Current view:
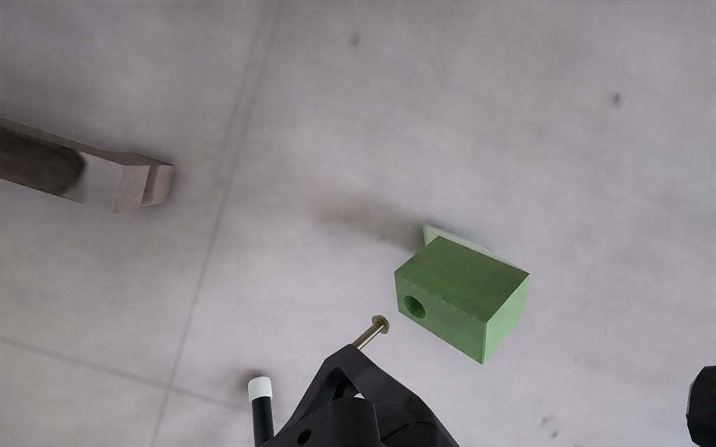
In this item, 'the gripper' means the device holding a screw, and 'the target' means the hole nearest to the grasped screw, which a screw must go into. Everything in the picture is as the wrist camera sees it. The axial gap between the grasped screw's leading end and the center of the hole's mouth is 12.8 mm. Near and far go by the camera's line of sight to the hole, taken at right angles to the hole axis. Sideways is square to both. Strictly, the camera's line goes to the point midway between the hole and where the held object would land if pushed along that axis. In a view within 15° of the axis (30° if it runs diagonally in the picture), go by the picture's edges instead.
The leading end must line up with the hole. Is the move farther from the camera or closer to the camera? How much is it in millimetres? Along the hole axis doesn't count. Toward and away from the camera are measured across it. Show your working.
Leading end at (383, 321), hole at (414, 307)
Gap along the axis ≈ 12.8 mm
Pushed straight in, it lands at (401, 305)
Its miss has a component of 9.0 px farther from the camera
Scale that way ≈ 1.0 px/mm
Offset = 9.0 / 1.0 = 9.0 mm
Answer: Closer, 9.0 mm
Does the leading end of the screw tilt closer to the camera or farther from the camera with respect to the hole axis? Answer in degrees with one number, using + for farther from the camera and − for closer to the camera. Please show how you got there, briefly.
If it were straight, the screw would be seen about 65° from end-on
It's seen about 57° from end-on
Its rear end leans 65 - 57 = 8° closer to the camera, so its leading end points farther from the camera
Answer: 8
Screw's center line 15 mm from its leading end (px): (363, 340)
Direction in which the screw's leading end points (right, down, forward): [0.67, -0.41, 0.62]
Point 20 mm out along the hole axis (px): (386, 333)
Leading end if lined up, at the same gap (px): (396, 323)
